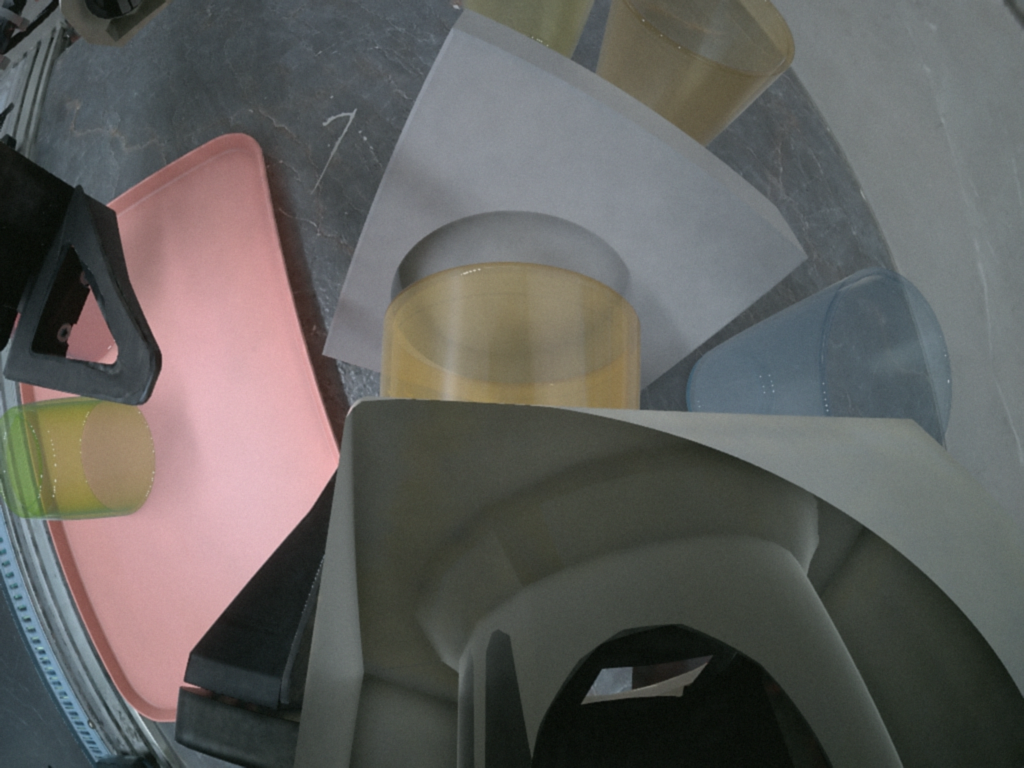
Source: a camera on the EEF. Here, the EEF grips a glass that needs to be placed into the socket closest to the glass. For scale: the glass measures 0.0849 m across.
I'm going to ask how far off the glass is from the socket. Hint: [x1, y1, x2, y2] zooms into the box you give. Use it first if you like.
[240, 30, 740, 530]
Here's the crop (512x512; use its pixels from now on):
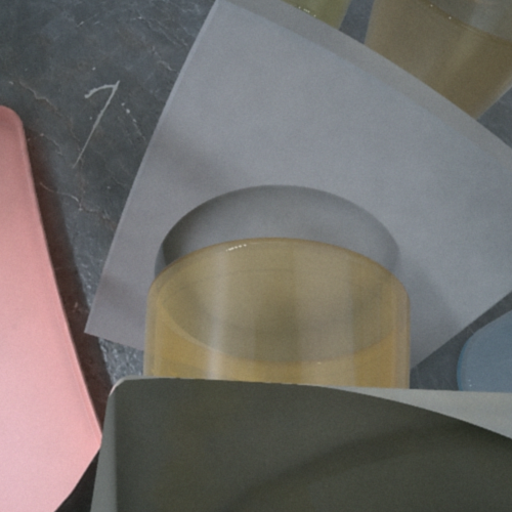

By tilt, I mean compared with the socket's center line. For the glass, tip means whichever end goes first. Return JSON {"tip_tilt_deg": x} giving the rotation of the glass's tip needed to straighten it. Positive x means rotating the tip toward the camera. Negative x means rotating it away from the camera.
{"tip_tilt_deg": -13}

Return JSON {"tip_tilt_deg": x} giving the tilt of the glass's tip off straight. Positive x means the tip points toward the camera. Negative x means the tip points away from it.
{"tip_tilt_deg": 13}

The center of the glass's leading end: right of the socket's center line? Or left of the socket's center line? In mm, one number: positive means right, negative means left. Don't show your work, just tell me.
-0.2

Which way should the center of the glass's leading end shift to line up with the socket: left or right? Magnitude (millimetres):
right, 0.2 mm

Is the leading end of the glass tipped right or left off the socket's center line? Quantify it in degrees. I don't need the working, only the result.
0°

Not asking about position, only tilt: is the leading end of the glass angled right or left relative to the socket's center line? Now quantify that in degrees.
0°
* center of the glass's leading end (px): [278, 314]
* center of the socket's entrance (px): [279, 290]
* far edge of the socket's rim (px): [277, 362]
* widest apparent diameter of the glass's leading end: 262 px
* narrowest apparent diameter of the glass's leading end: 128 px
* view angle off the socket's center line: 46°
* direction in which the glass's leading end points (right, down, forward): [0.03, -0.93, 0.38]
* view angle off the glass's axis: 62°
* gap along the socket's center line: 11.2 mm
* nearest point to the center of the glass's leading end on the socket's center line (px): [278, 314]
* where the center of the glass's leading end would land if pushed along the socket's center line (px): [278, 289]
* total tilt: 13°
